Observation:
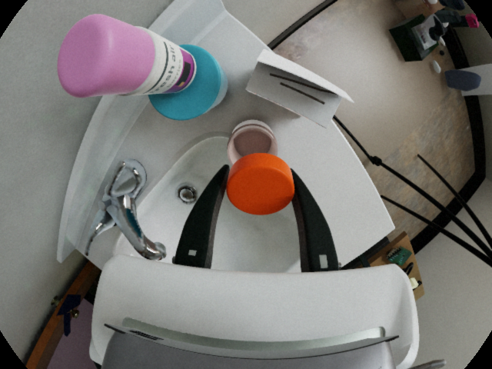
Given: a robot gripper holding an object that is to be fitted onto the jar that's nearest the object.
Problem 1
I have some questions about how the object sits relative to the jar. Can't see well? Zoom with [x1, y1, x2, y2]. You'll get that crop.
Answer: [170, 110, 320, 260]
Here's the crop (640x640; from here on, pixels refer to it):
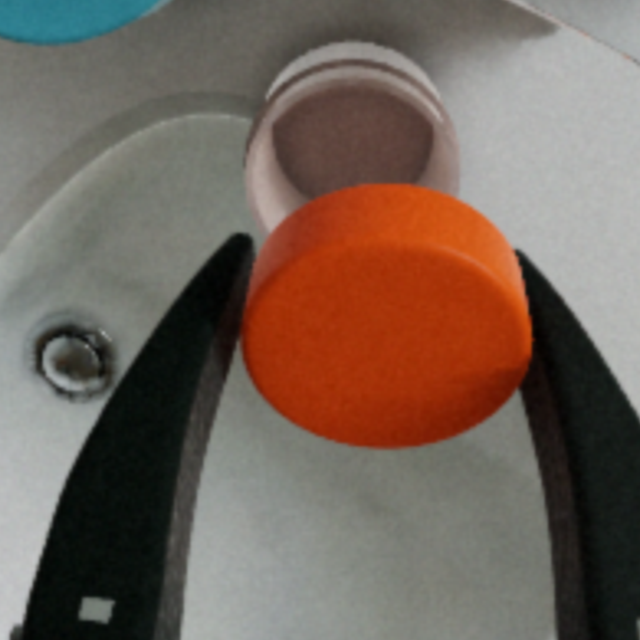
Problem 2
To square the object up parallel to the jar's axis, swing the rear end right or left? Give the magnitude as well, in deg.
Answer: Right, 2 degrees
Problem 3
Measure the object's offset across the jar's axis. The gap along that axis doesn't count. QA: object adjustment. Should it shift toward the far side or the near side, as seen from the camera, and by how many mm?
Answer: Near side, 13.9 mm
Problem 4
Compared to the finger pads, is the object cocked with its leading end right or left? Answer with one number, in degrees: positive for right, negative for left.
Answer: 0
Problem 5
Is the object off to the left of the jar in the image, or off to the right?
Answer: It's off to the right.
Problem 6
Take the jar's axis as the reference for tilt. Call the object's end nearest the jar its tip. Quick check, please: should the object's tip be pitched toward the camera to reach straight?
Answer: No
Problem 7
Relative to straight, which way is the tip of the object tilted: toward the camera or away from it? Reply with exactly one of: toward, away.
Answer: toward
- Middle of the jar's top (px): (352, 183)
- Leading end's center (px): (386, 297)
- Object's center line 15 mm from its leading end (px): (386, 349)
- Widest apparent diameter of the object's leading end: 272 px
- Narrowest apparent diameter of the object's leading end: 208 px
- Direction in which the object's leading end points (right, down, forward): [0.06, -0.66, 0.74]
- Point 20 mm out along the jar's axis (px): (351, 210)
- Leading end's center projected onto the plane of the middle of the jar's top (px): (381, 237)
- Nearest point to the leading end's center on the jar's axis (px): (351, 234)
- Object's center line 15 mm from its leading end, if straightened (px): (389, 331)
